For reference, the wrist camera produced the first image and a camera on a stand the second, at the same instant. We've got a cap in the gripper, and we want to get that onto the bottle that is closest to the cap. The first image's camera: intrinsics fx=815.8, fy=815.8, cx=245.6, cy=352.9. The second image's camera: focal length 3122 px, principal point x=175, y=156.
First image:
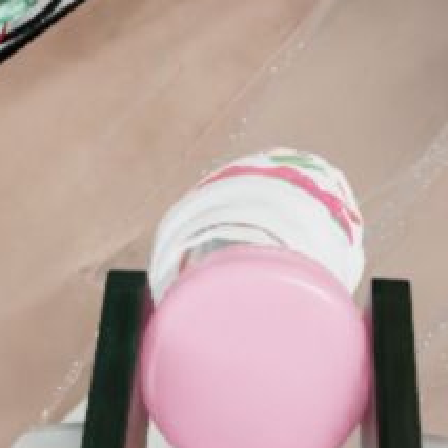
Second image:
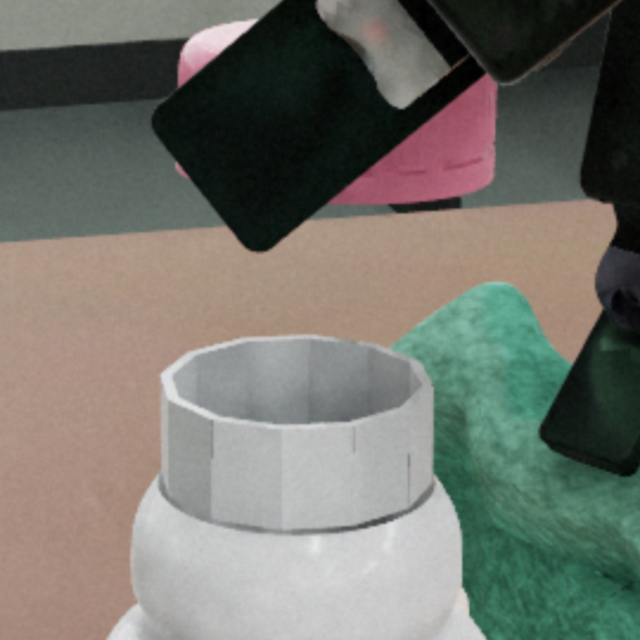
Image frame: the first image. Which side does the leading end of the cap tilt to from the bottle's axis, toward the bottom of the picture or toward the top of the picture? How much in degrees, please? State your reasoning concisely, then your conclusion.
Leading end at x=257, y=351
10 mm back along its center line: x=255, y=366
If it were straight, that would be at x=251, y=365
The difference has a component of 0.7 px toward the bottom of the picture
At about 5.56 px/mm, that's 0.7 / 5.56 = 0.1 mm
Its tail end leans asin(0.1 / 10) = 1° that way, so its leading end points toward the top of the picture
Answer: 1° up
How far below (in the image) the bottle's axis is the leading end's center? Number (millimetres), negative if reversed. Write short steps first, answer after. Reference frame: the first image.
Leading end at x=257, y=351, bottle at x=226, y=310
Gap along the axis ≈ 25.4 mm
Pushed straight on, it lands at x=268, y=322
Its miss has a component of 11.5 px toward the bottom of the picture
Scale that way ≈ 4.55 px/mm
Offset = 11.5 / 4.55 = 2.5 mm
Answer: 2.5
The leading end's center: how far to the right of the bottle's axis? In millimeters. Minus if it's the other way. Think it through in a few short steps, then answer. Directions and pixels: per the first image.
Leading end at x=257, y=351, bottle at x=226, y=310
Gap along the axis ≈ 25.4 mm
Pushed straight on, it lands at x=268, y=322
Its miss has a component of 42.3 px to the right
Scale that way ≈ 4.61 px/mm
Offset = 42.3 / 4.61 = 9.2 mm
Answer: 9.2
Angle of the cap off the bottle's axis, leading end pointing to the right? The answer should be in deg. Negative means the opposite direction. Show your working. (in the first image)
Leading end at x=257, y=351
10 mm back along its center line: x=255, y=366
If it were straight, that would be at x=251, y=365
The difference has a component of 4.4 px to the right
At about 5.73 px/mm, that's 4.4 / 5.73 = 0.8 mm
Its tail end leans asin(0.8 / 10) = 5° that way, so its leading end points to the left
Answer: -5
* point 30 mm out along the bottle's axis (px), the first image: x=203, y=342
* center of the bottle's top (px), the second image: x=296, y=379
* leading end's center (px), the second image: x=334, y=168
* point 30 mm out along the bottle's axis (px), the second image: x=296, y=151
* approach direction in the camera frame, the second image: [0.01, 0.96, 0.28]
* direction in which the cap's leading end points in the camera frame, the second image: [-0.02, 0.98, 0.21]
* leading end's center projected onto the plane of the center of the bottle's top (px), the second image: x=333, y=357
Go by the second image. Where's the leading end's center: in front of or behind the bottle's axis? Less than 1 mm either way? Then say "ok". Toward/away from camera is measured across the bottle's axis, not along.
behind
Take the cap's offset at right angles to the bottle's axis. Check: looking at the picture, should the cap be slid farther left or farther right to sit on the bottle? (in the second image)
Farther left
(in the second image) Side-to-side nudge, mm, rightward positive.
-4.7 mm
